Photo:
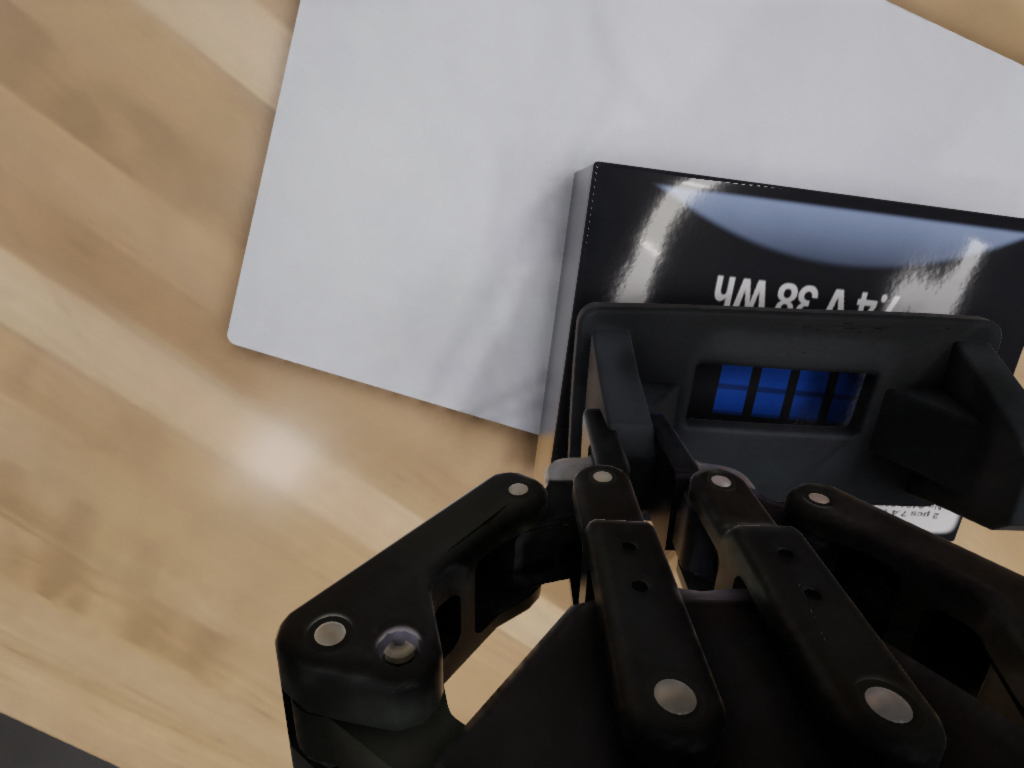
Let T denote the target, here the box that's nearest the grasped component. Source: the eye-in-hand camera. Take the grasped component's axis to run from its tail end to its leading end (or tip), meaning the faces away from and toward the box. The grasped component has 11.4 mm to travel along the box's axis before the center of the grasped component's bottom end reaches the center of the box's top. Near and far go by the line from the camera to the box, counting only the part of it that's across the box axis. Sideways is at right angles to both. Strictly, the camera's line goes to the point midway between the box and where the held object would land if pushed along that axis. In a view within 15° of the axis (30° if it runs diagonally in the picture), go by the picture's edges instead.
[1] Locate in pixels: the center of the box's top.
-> (798, 375)
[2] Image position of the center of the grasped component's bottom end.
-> (764, 401)
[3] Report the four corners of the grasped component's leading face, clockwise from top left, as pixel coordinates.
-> (577, 298), (994, 314), (928, 494), (562, 480)
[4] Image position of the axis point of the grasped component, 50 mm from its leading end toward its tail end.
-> (839, 475)
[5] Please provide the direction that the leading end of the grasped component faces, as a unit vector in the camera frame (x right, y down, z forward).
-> [0.01, -0.37, 0.93]
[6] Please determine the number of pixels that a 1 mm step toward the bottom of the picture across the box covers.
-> 2.8
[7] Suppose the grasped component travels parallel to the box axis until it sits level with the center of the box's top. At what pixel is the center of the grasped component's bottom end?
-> (749, 392)
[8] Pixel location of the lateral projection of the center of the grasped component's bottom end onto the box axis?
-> (817, 383)
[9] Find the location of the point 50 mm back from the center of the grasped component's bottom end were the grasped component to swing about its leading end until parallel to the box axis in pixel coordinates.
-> (859, 457)
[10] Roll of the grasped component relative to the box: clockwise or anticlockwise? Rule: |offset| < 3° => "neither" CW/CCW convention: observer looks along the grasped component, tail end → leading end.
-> Anticlockwise
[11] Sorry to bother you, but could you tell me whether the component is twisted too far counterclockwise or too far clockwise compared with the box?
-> Counterclockwise
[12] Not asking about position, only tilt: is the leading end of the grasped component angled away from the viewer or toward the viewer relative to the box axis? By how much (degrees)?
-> Away, 2°
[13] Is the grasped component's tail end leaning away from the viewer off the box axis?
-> No
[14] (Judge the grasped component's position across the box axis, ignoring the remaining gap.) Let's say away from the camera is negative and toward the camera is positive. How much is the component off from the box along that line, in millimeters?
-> +13.5 mm
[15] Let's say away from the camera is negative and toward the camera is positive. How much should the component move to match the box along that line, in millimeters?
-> -13.5 mm
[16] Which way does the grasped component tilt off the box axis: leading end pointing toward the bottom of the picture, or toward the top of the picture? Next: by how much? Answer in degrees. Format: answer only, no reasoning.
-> Up, 8°
